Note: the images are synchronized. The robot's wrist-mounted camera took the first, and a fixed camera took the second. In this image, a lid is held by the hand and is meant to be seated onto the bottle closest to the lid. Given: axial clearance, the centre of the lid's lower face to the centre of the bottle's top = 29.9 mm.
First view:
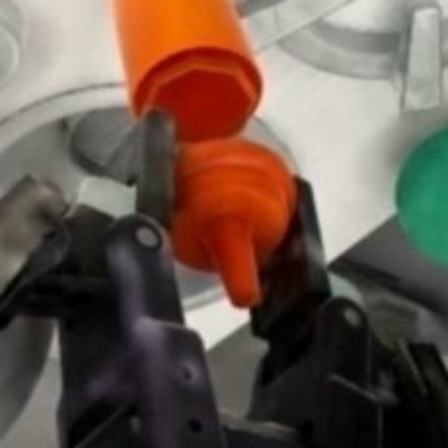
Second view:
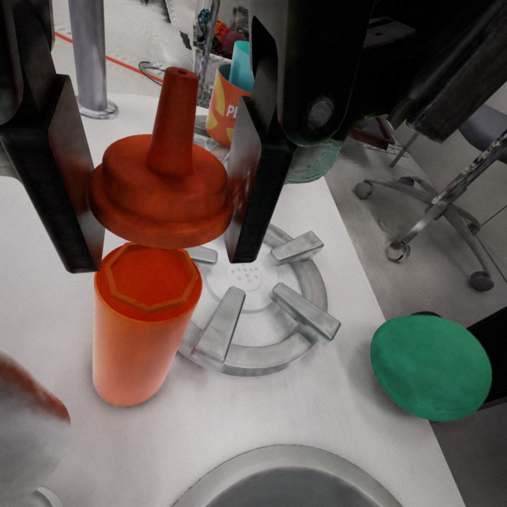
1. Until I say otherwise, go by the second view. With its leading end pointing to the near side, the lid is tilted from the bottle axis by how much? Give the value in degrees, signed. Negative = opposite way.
3

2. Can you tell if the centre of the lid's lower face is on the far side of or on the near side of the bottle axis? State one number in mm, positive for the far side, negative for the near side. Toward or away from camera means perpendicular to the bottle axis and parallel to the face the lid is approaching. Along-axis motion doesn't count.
0

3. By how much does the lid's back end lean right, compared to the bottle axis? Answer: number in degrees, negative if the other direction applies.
-4

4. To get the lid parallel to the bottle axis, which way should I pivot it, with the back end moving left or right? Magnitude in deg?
Right, 4 deg
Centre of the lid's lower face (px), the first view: [218, 195]
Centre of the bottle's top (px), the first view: [201, 108]
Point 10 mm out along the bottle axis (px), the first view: [205, 135]
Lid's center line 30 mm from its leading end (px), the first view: [236, 296]
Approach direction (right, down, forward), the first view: [-0.12, -0.72, 0.68]
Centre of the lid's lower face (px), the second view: [166, 203]
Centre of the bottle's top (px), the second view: [154, 270]
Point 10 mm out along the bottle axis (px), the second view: [156, 251]
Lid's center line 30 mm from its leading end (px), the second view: [173, 75]
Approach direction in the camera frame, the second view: [-0.32, 0.63, 0.71]
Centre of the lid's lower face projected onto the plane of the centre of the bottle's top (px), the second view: [156, 270]
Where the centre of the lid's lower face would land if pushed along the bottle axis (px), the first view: [203, 109]

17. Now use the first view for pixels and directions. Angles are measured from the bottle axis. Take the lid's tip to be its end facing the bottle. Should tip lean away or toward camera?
toward

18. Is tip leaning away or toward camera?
away

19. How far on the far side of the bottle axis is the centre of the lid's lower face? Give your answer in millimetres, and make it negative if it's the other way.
1
